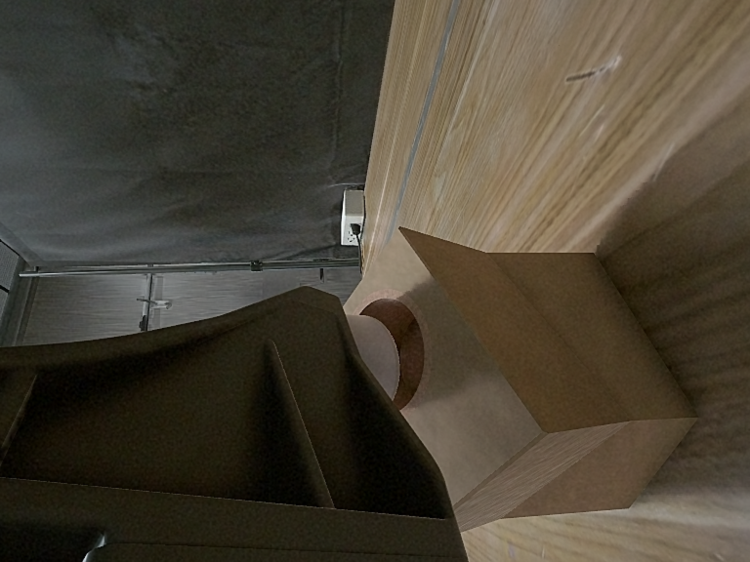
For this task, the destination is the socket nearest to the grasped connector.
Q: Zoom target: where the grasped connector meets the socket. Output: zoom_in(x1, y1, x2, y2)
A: zoom_in(280, 260, 500, 480)
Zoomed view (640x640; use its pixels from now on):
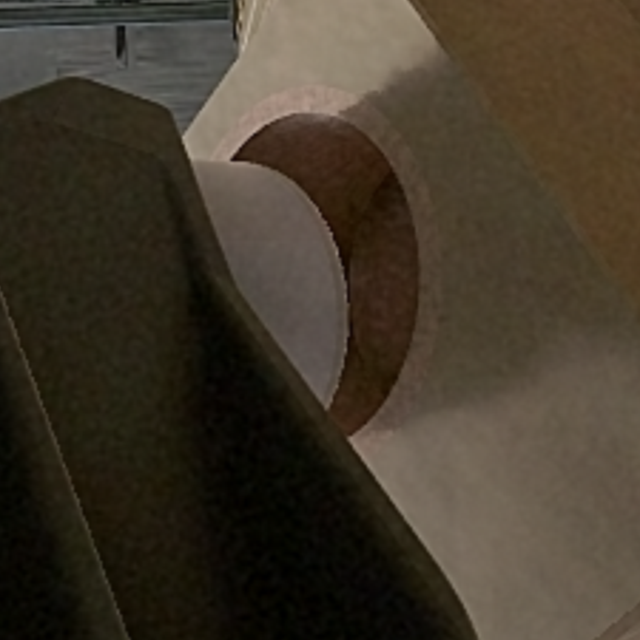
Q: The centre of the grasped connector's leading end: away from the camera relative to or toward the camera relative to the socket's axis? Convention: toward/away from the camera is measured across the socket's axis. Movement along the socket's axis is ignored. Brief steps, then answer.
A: Leading end at [244, 311], socket at [295, 278]
Gap along the axis ≈ 1.9 mm
Pushed straight in, it lands at [256, 311]
Its miss has a component of 37.9 px away from the camera
Scale that way ≈ 5.88 px/mm
Offset = 37.9 / 5.88 = 6.4 mm
Answer: Away
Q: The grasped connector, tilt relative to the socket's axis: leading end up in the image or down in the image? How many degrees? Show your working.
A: Leading end at [244, 311]
10 mm back along its center line: [174, 314]
If it were straight, that would be at [172, 309]
The difference has a component of 4.7 px down in the image
At about 9.42 px/mm, that's 4.7 / 9.42 = 0.5 mm
Its rear end leans asin(0.5 / 10) = 3° that way, so its leading end points up in the image
Answer: Up, 3°
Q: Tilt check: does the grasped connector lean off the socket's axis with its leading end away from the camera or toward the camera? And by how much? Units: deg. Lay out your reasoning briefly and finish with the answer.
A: If it were straight, the grasped connector would be seen about 50° from end-on
It's seen about 48° from end-on
Its rear end leans 50 - 48 = 2° toward the camera, so its leading end points away from the camera
Answer: Away, 2°
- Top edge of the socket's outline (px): [300, 112]
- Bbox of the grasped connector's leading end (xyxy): [153, 163, 351, 465]
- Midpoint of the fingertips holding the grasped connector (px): [28, 217]
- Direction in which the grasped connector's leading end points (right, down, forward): [0.73, 0.09, 0.68]
